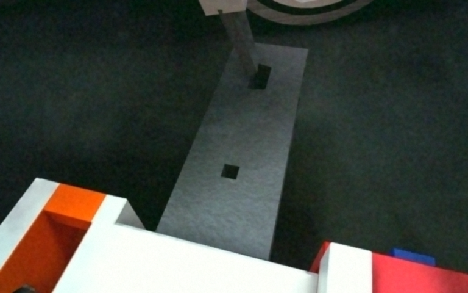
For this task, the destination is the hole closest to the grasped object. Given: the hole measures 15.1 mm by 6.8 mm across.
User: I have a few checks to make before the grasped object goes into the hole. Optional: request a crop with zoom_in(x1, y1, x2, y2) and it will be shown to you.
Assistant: zoom_in(180, 0, 340, 160)
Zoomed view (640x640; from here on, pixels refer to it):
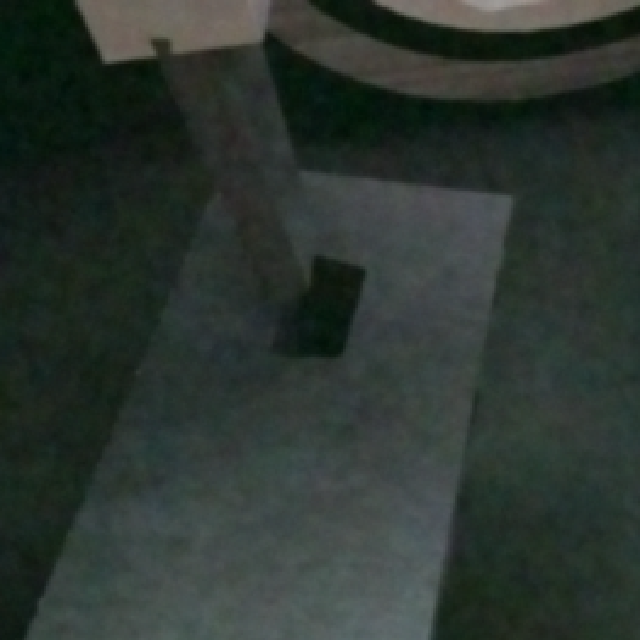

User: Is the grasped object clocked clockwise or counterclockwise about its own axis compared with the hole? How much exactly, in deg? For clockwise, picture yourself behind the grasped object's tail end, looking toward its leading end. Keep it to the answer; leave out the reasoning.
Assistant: 5° counterclockwise

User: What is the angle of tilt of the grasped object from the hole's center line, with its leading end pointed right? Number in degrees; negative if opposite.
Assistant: 14

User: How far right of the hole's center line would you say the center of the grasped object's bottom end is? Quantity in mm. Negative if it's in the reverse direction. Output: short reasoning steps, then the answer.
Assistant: Leading end at (294, 269), hole at (320, 306)
Gap along the axis ≈ 4.1 mm
Pushed straight in, it lands at (294, 303)
Its miss has a component of 26.4 px left
Scale that way ≈ 10.4 px/mm
Offset = 26.4 / 10.4 = 2.5 mm
Answer: -2.5

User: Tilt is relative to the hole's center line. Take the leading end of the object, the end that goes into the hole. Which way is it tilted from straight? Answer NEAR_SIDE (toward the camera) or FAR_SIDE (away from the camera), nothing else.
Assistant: FAR_SIDE

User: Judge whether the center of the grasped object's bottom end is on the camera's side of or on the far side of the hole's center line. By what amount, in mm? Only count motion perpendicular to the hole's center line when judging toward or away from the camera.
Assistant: 0.3 mm to the far side
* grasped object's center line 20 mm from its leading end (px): (238, 112)
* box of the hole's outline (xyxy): [271, 255, 365, 357]
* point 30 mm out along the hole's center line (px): (333, 1)
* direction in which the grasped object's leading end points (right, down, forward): [0.28, 0.41, 0.87]
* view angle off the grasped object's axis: 41°
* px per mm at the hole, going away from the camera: 6.8
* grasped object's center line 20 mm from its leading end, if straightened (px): (299, 69)
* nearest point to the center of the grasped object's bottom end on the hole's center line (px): (321, 271)
